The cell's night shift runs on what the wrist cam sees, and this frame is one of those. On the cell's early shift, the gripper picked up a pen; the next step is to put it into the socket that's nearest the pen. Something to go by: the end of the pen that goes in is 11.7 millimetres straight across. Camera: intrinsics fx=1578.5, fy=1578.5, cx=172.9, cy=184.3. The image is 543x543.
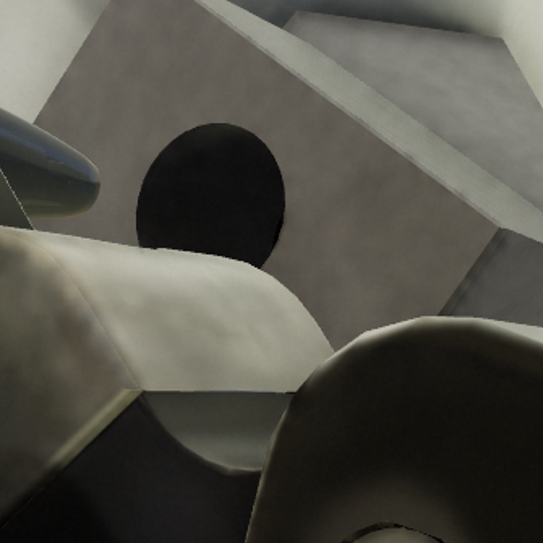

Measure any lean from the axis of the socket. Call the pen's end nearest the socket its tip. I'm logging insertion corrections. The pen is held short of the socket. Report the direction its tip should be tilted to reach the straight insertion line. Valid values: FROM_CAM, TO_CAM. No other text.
FROM_CAM
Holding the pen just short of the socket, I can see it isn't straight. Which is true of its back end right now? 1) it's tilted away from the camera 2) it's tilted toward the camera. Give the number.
1
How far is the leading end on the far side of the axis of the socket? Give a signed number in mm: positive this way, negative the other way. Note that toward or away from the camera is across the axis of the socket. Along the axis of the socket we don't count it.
-11.3
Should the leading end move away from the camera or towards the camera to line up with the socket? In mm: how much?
away, 11.3 mm
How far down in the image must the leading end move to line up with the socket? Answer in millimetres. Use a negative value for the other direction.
-1.3
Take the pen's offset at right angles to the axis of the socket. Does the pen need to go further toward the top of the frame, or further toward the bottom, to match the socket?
Further toward the top
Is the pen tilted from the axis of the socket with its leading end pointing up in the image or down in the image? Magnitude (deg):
up, 2 deg
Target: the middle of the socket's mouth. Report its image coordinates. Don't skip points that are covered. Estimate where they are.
[208, 209]
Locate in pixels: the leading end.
[82, 187]
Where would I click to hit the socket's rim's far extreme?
[140, 188]
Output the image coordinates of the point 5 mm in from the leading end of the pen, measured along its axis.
[33, 175]
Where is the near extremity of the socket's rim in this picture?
[280, 231]
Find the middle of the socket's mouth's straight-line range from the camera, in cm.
14.6 cm
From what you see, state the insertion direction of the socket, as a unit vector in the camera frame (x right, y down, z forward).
[0.56, 0.18, 0.81]
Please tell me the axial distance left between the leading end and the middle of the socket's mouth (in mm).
32.1 mm
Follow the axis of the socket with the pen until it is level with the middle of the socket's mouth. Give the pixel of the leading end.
[304, 254]
